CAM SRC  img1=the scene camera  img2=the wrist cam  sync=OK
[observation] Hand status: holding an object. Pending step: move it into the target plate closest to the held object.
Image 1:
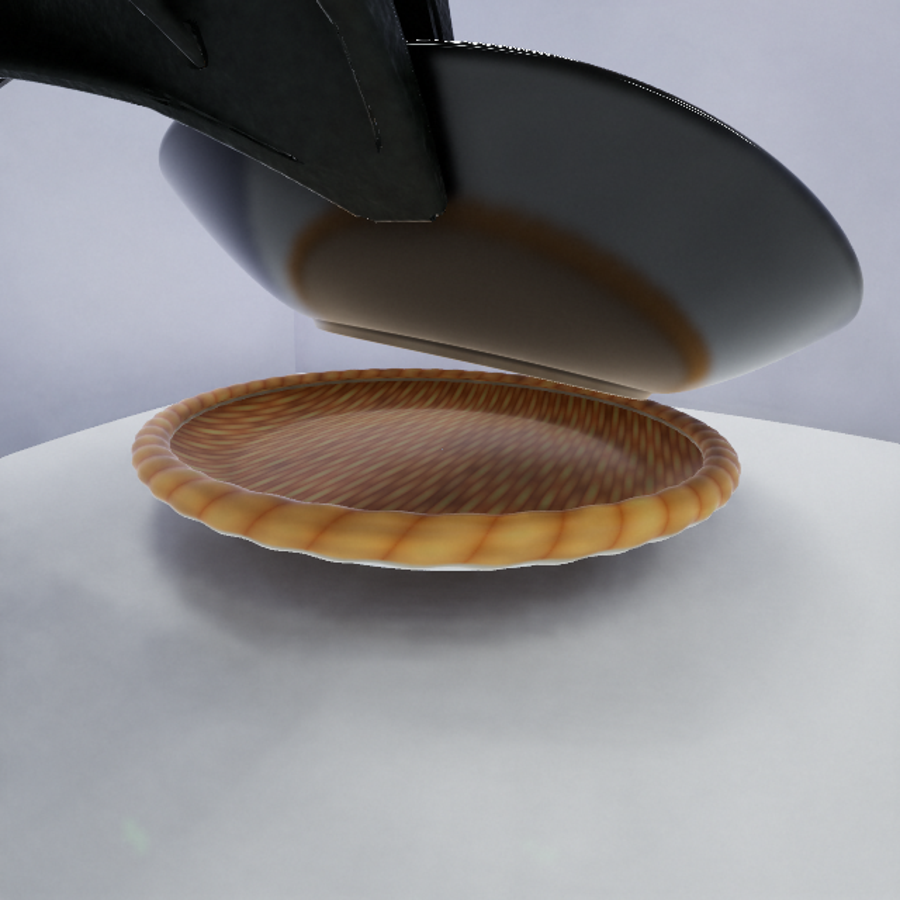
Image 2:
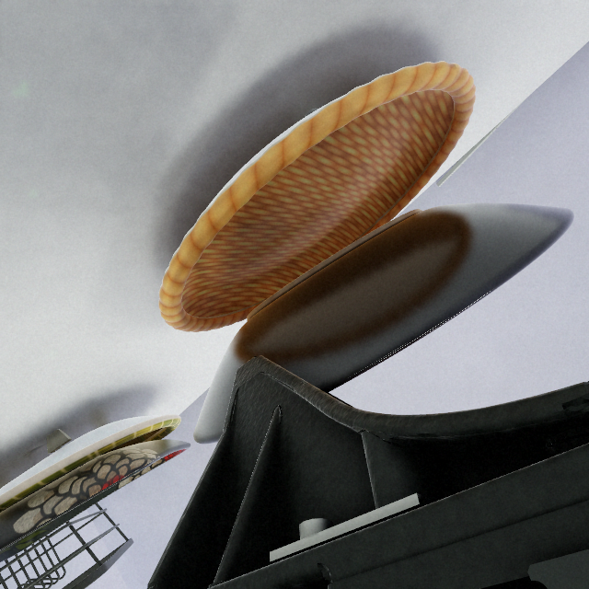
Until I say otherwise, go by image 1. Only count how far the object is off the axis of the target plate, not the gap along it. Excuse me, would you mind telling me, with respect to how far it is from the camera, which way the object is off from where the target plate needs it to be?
Too far from the camera

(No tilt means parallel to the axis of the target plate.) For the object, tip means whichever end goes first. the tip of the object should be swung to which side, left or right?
right

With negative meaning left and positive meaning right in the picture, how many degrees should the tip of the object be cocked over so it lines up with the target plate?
9.3°

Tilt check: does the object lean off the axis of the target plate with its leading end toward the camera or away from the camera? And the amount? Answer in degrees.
Toward, 3.3°

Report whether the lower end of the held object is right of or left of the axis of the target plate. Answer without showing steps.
Right

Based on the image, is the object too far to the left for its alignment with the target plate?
No
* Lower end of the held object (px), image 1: (482, 358)
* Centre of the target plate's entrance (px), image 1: (440, 401)
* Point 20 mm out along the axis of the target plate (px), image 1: (442, 337)
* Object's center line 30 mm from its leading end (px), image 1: (501, 266)
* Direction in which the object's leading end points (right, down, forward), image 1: [-0.20, 0.95, 0.23]
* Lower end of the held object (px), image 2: (330, 265)
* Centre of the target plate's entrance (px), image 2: (325, 230)
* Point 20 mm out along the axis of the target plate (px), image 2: (349, 261)
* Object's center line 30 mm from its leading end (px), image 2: (361, 313)
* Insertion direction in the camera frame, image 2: [-0.57, -0.79, 0.21]
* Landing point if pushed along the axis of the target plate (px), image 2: (315, 244)
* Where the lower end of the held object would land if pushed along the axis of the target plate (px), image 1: (479, 402)

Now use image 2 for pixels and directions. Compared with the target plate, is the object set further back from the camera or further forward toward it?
Further back

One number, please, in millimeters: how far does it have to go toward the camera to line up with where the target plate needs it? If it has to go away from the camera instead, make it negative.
+9.3 mm

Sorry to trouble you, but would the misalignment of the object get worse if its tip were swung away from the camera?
No

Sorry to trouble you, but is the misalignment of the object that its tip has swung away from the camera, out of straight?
No
